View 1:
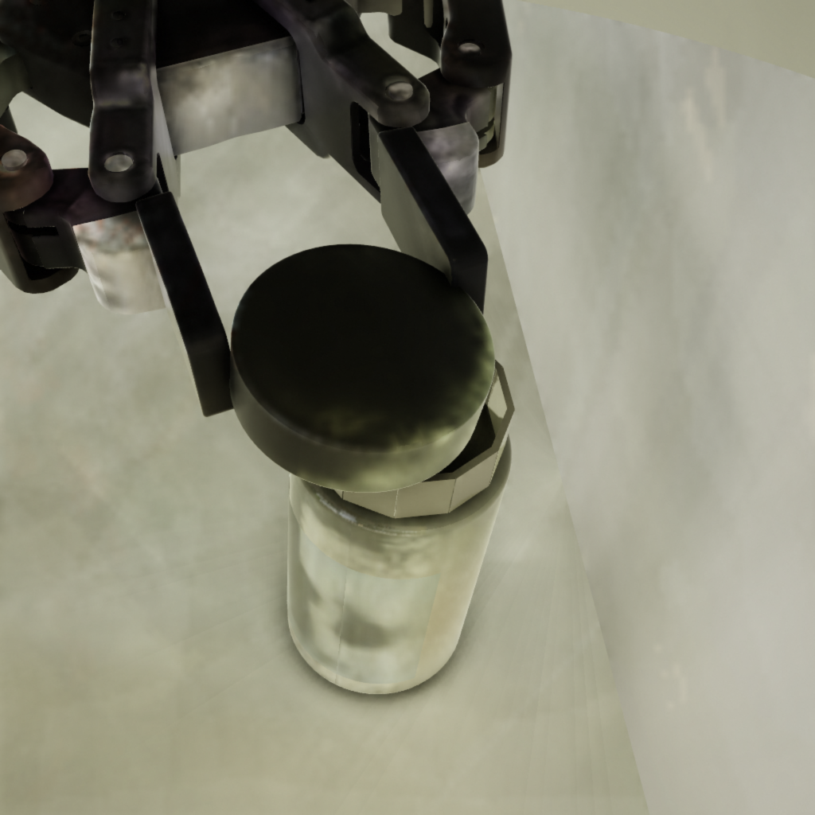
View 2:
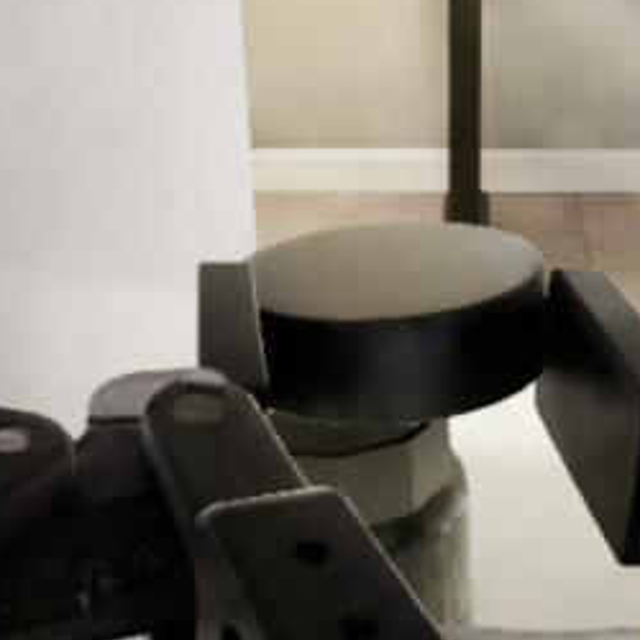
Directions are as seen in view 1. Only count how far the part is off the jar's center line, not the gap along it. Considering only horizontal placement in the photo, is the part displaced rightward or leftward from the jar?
It's displaced leftward.
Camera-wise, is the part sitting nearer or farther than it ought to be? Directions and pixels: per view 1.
nearer
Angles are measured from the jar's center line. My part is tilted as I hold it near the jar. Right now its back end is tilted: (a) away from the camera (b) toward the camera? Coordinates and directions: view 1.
b
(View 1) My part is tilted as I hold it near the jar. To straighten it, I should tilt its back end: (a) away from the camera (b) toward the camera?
a
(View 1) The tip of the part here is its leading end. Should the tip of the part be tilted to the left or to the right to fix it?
The tip should be tilted to the right.
